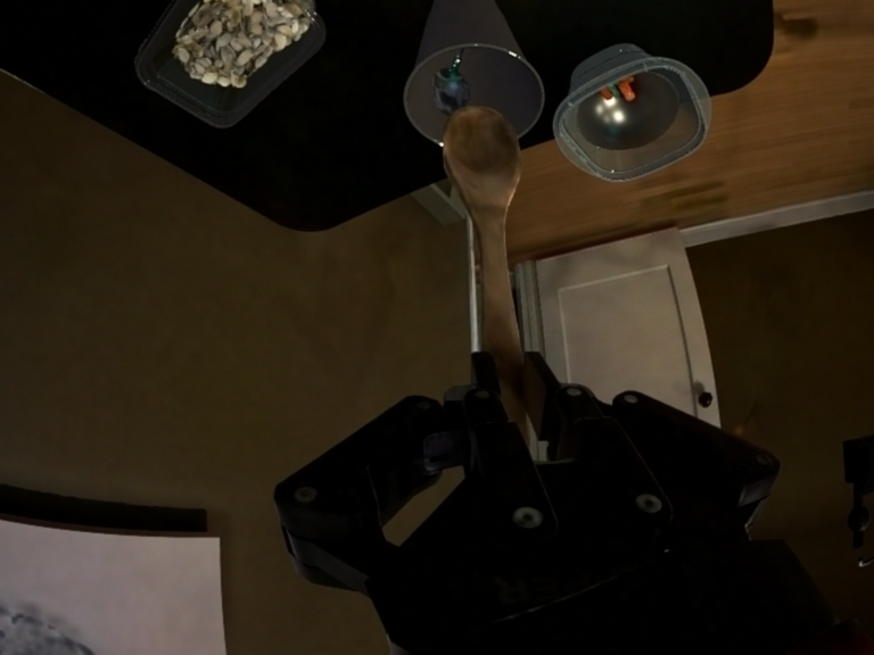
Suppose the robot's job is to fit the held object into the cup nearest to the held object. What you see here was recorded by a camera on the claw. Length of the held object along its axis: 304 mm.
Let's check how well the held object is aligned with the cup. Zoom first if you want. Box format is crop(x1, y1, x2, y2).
crop(380, 0, 660, 280)
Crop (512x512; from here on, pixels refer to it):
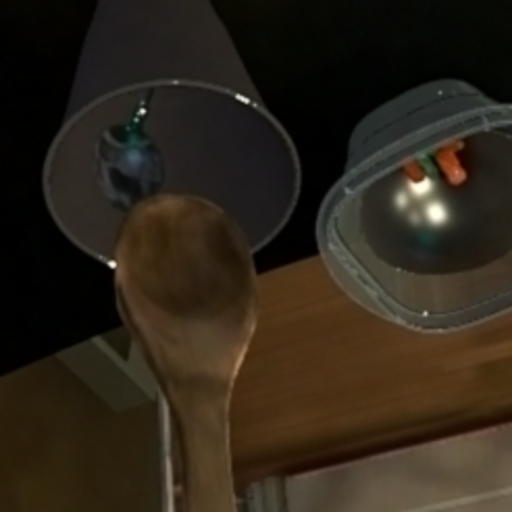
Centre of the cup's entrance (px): (173, 189)

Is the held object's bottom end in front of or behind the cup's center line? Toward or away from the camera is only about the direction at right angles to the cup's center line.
In front

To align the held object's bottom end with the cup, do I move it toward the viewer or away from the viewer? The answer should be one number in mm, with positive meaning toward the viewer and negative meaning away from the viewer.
-4.4
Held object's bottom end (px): (176, 200)
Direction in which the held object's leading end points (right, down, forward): [-0.01, -0.93, 0.38]
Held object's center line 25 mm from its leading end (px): (182, 243)
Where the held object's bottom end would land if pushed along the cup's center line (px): (174, 180)
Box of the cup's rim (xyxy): [47, 87, 295, 274]

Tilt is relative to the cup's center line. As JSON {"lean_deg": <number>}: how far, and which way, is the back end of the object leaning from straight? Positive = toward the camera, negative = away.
{"lean_deg": 2}

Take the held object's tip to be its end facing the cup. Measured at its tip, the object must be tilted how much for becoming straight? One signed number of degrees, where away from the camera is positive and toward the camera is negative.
-2°
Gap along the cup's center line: 12.3 mm
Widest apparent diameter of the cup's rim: 248 px
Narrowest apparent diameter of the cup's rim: 186 px

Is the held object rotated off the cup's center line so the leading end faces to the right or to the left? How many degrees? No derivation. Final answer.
1 deg left
